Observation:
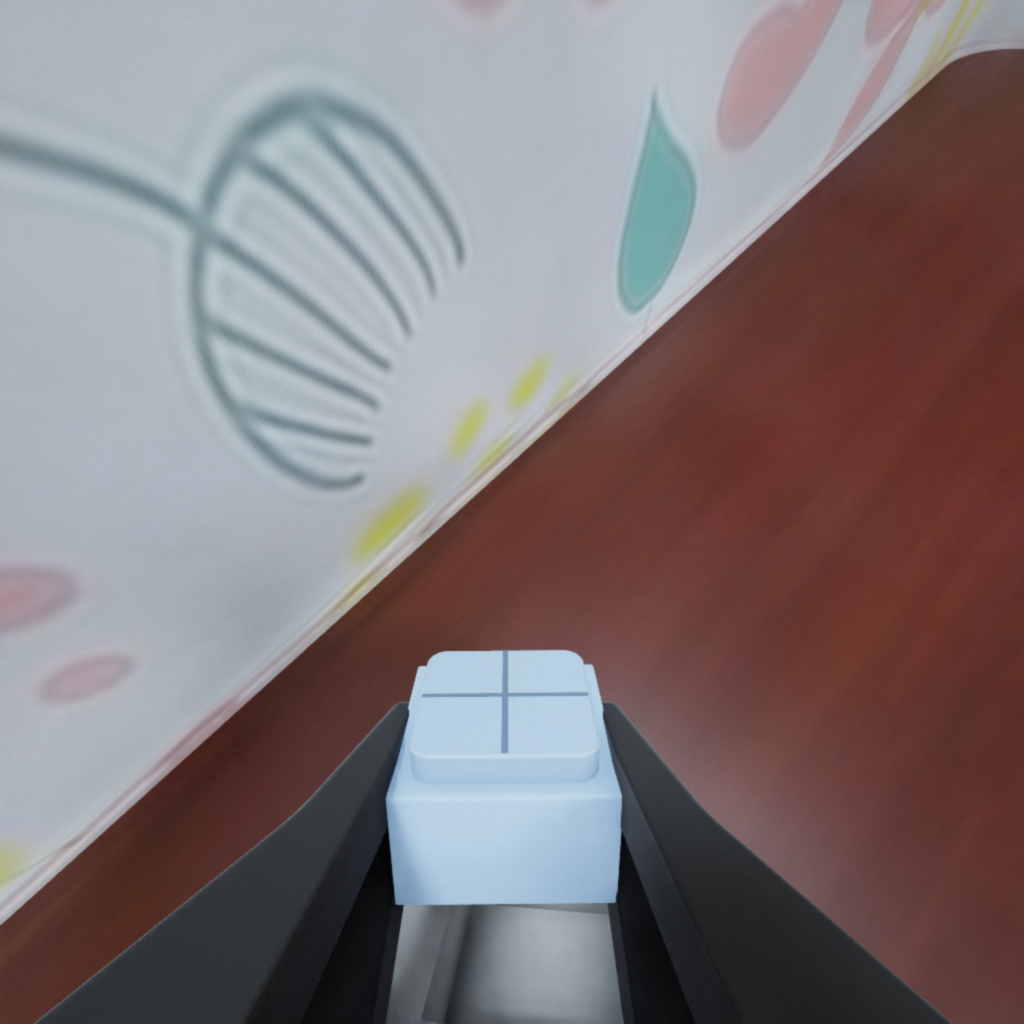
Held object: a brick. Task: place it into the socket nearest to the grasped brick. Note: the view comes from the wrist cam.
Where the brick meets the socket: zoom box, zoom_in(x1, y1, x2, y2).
zoom_in(300, 514, 810, 1024)
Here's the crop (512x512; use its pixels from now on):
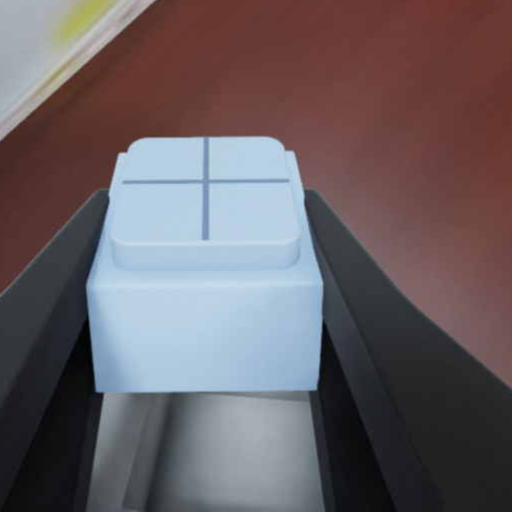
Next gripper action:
Tilt the brick's tail end 4.3° to the left, pivoting on its leading end. Roll it 9.1° clockwise, as seen from its tail end. Move the brick 0.21 cm to the right and 0.18 cm further from the camera. Then guide it straight in.
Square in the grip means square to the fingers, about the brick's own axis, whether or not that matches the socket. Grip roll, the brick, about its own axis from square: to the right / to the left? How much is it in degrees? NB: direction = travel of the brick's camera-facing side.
0.6° right
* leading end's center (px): (207, 303)
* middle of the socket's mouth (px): (231, 421)
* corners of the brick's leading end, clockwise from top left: (124, 238), (290, 237), (318, 391), (94, 393)
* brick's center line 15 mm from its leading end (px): (206, 229)
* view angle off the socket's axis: 36.9°
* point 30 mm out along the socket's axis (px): (218, 292)
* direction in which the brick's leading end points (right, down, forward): [0.01, 0.95, 0.32]
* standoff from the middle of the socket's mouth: 2.97 cm
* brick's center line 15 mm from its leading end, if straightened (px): (199, 229)
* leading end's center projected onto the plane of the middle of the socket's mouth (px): (221, 432)
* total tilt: 4.4°
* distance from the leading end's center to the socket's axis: 0.28 cm
